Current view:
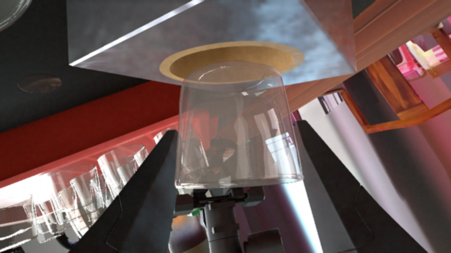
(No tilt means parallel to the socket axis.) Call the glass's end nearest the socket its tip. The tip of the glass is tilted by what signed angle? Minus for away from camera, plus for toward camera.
-9°
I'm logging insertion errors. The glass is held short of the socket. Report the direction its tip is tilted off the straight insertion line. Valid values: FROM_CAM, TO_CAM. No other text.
FROM_CAM
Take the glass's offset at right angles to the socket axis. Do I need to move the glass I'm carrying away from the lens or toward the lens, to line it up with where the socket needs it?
I need to move it toward the lens.
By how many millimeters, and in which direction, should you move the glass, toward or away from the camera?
2.5 mm toward the camera
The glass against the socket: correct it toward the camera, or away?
toward the camera
